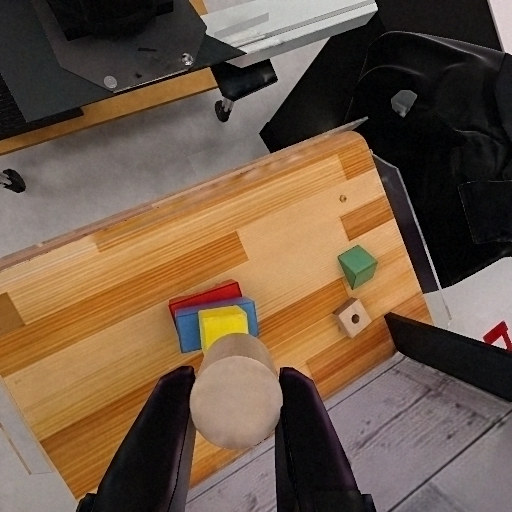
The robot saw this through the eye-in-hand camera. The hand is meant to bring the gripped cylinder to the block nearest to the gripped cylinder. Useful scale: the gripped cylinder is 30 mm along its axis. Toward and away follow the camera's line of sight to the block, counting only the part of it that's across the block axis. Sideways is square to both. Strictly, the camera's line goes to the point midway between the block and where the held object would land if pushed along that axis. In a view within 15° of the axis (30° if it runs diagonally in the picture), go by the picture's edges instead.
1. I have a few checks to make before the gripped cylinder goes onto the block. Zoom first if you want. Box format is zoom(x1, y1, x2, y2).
zoom(90, 250, 280, 440)
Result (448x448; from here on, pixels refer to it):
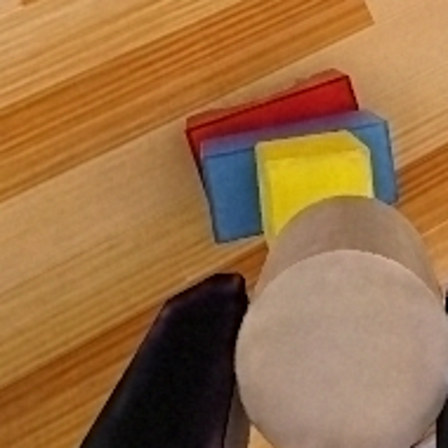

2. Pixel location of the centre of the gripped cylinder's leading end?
[347, 276]

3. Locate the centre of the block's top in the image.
[322, 206]

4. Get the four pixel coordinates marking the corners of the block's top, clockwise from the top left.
[262, 163], [370, 147], [379, 247], [272, 267]

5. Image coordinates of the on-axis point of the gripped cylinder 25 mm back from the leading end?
[345, 344]

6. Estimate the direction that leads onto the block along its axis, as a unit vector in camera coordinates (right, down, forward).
[-0.27, -0.01, 0.96]

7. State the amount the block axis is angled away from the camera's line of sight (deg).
19°

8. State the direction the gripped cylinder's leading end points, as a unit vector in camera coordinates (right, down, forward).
[-0.05, 0.02, 1.00]

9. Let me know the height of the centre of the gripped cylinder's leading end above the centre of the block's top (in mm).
74.7 mm

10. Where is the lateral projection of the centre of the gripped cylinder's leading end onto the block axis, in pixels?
[396, 326]

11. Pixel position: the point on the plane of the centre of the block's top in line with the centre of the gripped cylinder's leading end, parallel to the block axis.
[291, 174]

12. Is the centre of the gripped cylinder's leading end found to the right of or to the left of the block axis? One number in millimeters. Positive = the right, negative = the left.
-2.8

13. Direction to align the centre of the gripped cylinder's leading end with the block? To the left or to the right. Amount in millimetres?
right, 2.8 mm

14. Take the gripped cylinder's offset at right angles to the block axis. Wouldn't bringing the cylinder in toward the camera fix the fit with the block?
No

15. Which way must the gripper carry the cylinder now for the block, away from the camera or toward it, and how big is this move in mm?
Away from the camera, 12.5 mm.

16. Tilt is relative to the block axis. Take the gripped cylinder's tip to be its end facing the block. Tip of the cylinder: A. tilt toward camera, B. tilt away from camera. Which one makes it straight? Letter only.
A

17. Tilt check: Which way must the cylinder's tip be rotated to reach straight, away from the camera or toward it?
The tip must be rotated 8° toward the camera.

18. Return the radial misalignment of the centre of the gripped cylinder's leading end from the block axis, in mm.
12.8 mm
